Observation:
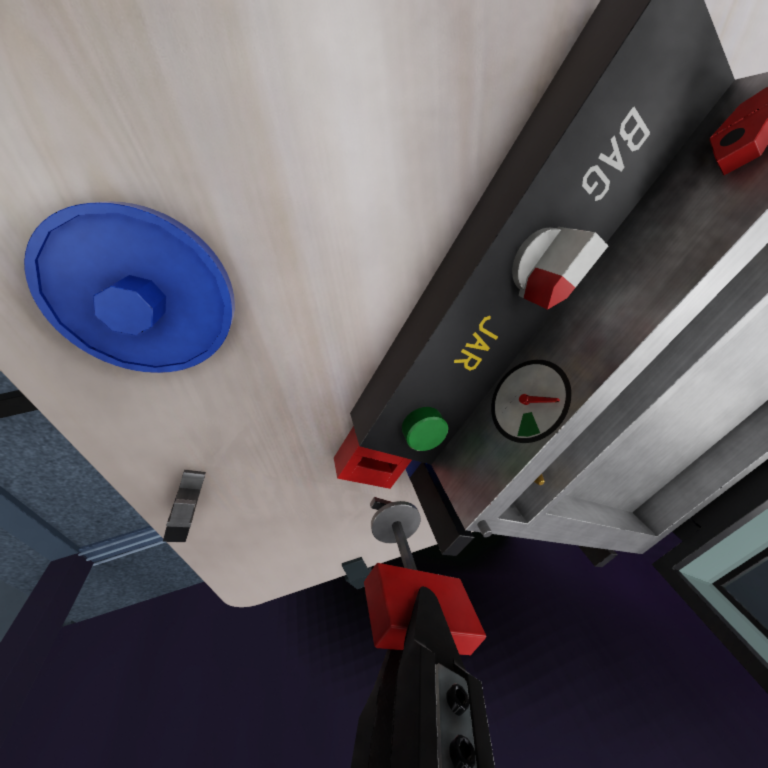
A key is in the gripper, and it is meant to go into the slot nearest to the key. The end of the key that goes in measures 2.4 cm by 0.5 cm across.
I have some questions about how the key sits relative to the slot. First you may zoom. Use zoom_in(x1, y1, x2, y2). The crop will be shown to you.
zoom_in(300, 370, 550, 620)
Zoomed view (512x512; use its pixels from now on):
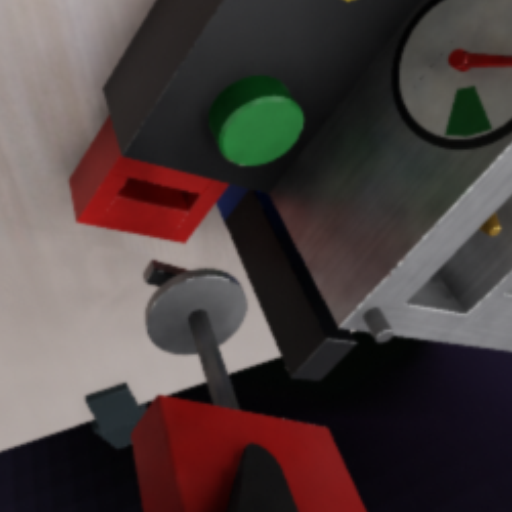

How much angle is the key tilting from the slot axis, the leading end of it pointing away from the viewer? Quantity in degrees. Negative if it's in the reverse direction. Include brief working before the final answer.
If it were straight, the key would be seen about 56° from end-on
It's seen about 46° from end-on
Its rear end leans 56 - 46 = 10° toward the viewer, so its leading end points away from the viewer
=> 10

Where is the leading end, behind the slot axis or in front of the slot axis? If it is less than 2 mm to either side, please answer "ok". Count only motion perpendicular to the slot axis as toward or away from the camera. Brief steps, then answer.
Leading end at (183, 273), slot at (160, 195)
Gap along the axis ≈ 33.6 mm
Pushed straight in, it lands at (154, 183)
Its miss has a component of 13.2 px toward the viewer
Scale that way ≈ 2.16 px/mm
Offset = 13.2 / 2.16 = 6.1 mm
=> in front

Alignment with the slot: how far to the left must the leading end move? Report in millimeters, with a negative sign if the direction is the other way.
-0.5
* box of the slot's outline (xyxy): [117, 178, 200, 211]
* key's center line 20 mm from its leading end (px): (203, 333)
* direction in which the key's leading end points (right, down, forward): [-0.22, -0.38, 0.90]
